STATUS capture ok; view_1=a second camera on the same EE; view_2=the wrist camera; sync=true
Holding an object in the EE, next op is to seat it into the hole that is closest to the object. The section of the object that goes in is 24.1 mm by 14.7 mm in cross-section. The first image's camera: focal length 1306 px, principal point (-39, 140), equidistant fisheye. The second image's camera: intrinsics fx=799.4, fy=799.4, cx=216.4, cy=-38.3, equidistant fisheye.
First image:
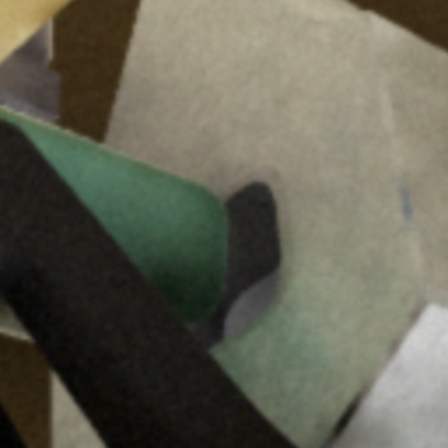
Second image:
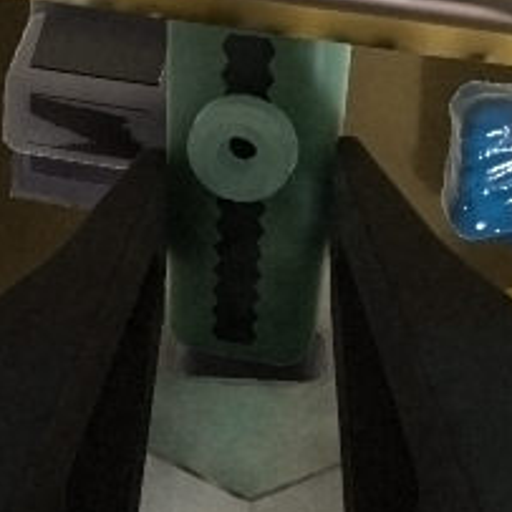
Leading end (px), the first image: (174, 285)
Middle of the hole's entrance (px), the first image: (199, 286)
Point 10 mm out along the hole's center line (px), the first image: (121, 258)
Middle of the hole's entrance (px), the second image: (252, 351)
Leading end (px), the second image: (242, 340)
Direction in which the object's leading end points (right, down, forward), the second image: [-0.04, 0.98, 0.22]
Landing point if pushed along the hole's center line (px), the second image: (241, 349)
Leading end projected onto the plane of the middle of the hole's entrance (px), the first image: (189, 290)
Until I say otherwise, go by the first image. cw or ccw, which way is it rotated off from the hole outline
cw
